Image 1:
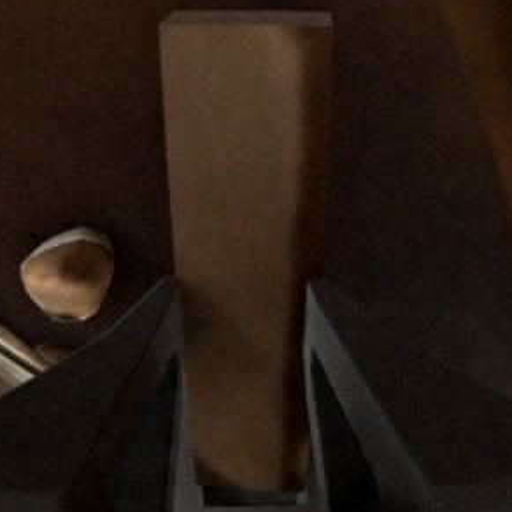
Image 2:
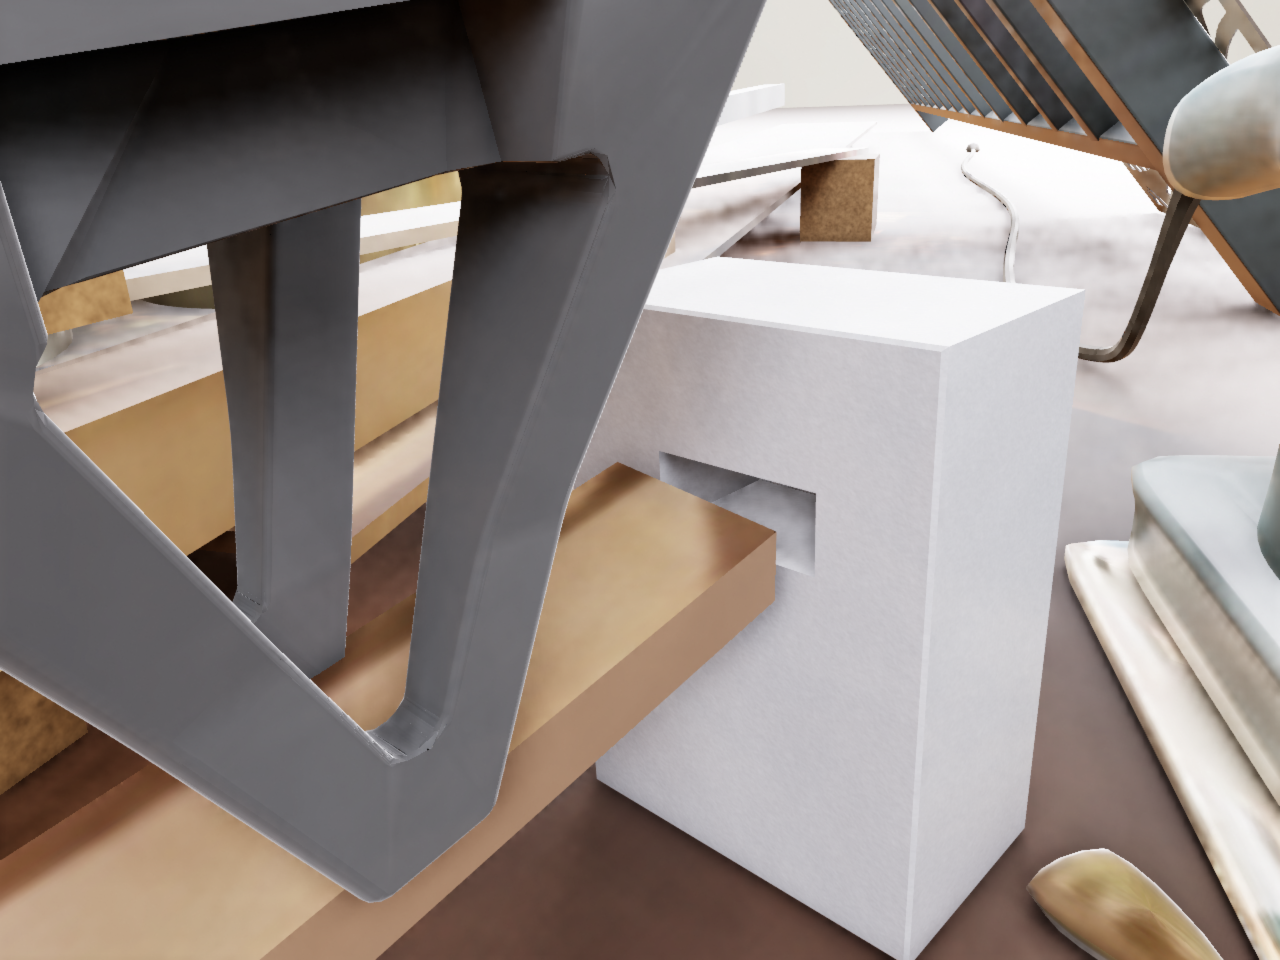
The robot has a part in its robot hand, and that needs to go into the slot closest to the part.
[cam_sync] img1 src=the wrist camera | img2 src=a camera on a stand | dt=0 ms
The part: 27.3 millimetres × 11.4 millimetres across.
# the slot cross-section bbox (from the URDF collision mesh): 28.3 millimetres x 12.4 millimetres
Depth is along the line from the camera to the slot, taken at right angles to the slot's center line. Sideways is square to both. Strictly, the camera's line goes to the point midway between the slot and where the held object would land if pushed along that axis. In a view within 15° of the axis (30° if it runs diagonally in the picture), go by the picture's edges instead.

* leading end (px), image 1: (252, 471)
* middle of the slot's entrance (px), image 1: (252, 485)
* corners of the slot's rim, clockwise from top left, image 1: (199, 467), (303, 463), (307, 503), (199, 506)
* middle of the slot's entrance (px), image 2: (732, 510)
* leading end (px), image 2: (693, 528)
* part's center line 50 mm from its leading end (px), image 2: (398, 752)
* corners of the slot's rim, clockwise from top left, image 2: (658, 450), (816, 493), (814, 577), (662, 525)
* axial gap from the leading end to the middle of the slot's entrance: 9.0 mm
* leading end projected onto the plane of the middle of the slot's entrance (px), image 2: (734, 508)
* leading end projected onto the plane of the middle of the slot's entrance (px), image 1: (251, 487)
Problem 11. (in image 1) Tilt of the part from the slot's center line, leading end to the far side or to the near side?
near side
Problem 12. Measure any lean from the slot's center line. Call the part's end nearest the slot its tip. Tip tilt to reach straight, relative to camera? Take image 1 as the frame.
10° away from the camera.
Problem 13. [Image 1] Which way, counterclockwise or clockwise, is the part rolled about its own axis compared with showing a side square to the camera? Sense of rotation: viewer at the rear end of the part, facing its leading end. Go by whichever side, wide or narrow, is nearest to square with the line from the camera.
clockwise
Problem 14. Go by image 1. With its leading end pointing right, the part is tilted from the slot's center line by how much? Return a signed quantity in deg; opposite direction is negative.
2
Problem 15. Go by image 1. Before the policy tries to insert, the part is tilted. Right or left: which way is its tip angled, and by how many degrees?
Right, 2 degrees
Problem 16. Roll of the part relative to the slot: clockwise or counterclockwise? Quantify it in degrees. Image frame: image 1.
clockwise, 8°
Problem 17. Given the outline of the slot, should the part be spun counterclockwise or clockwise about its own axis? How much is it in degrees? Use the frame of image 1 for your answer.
counterclockwise, 8°
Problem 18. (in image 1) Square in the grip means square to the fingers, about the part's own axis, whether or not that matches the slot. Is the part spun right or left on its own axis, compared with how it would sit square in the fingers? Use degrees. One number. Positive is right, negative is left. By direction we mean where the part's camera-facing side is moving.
-7
